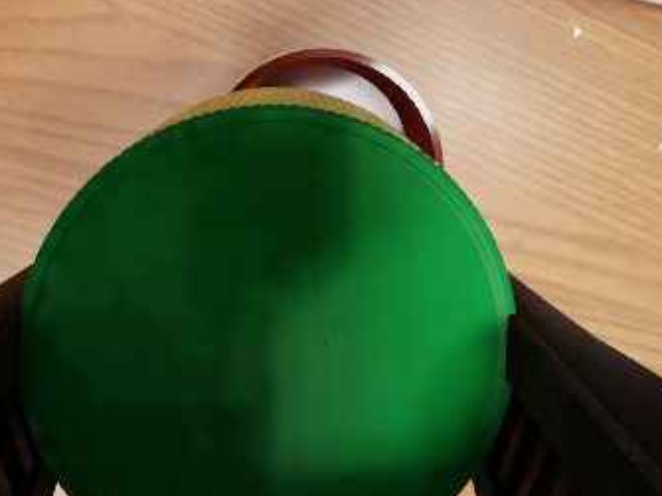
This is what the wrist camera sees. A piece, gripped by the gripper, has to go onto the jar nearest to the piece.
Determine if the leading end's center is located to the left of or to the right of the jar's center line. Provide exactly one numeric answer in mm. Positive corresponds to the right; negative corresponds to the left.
-11.3

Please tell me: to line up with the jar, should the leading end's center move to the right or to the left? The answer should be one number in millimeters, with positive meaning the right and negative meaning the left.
11.3

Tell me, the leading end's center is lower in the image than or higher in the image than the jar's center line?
Lower

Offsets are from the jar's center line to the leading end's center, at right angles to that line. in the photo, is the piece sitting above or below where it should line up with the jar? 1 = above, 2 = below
2

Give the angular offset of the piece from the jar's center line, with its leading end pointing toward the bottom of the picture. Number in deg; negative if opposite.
-4.8

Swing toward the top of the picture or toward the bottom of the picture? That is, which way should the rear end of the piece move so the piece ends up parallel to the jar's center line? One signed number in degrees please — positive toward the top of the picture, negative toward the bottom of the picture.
4.8

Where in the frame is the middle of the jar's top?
x=324, y=169

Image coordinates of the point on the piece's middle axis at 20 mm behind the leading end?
x=273, y=336

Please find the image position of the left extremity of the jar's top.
x=200, y=170

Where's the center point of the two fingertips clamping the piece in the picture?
x=278, y=257

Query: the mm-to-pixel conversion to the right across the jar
4.1

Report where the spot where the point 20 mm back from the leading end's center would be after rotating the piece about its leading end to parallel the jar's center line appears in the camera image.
x=274, y=324

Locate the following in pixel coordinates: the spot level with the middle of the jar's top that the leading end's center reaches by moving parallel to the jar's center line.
x=277, y=230
